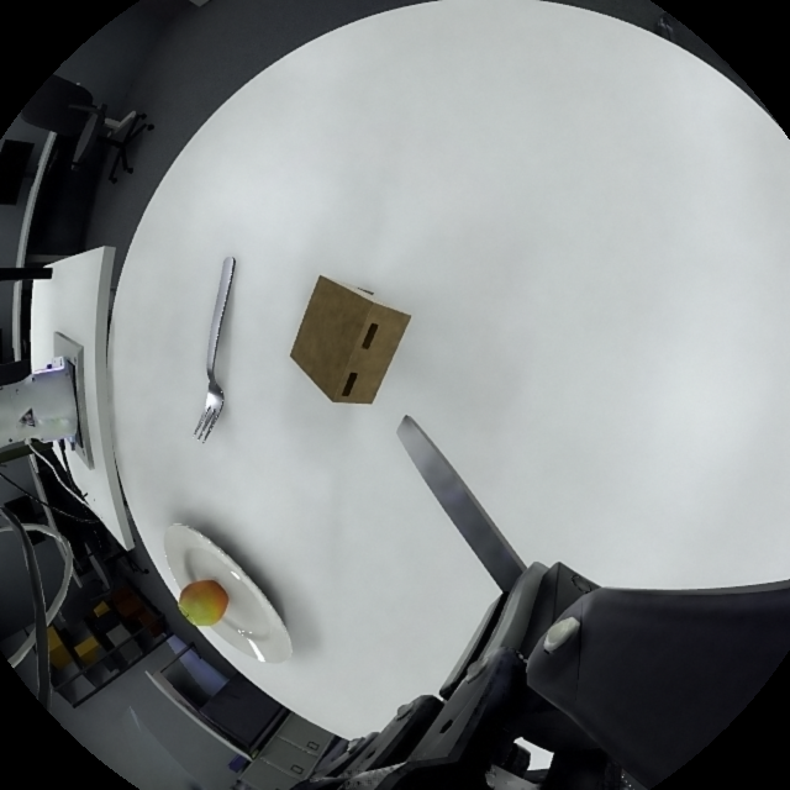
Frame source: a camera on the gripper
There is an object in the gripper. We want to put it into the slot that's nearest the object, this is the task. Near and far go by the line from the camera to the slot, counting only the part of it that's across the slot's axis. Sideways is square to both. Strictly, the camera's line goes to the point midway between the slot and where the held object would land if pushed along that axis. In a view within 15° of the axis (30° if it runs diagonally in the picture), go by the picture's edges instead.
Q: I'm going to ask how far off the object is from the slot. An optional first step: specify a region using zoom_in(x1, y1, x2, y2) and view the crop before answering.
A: zoom_in(330, 300, 550, 520)
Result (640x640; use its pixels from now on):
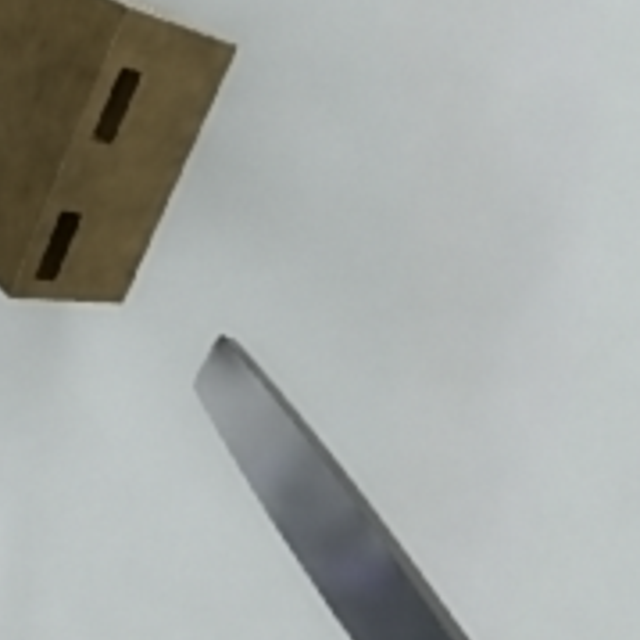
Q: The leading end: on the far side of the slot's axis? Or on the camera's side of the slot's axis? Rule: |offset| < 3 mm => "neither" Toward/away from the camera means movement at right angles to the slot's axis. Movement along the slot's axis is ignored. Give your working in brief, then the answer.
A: Leading end at (213, 362), slot at (58, 246)
Gap along the axis ≈ 34.8 mm
Pushed straight in, it lands at (91, 254)
Its miss has a component of 29.6 px away from the camera
Scale that way ≈ 3.88 px/mm
Offset = 29.6 / 3.88 = 7.6 mm
Final answer: far side
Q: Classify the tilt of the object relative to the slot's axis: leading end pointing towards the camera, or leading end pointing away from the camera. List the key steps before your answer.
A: If it were straight, the object would be seen about 57° from end-on
It's seen about 38° from end-on
Its back end leans 57 - 38 = 19° towards the camera, so its leading end points away from the camera
Final answer: away
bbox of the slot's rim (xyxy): [33, 210, 83, 281]
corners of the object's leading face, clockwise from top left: (219, 332), (235, 337), (206, 390), (190, 386)
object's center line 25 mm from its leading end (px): (278, 453)
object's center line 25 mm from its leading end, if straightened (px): (322, 457)
